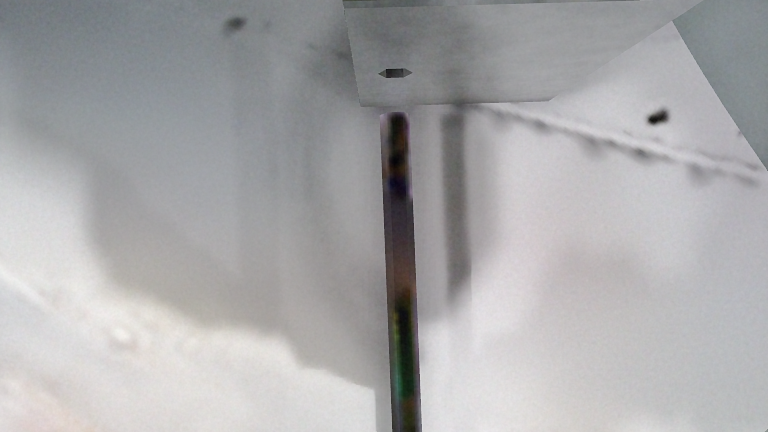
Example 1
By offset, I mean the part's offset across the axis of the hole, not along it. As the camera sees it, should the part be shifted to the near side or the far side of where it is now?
the near side
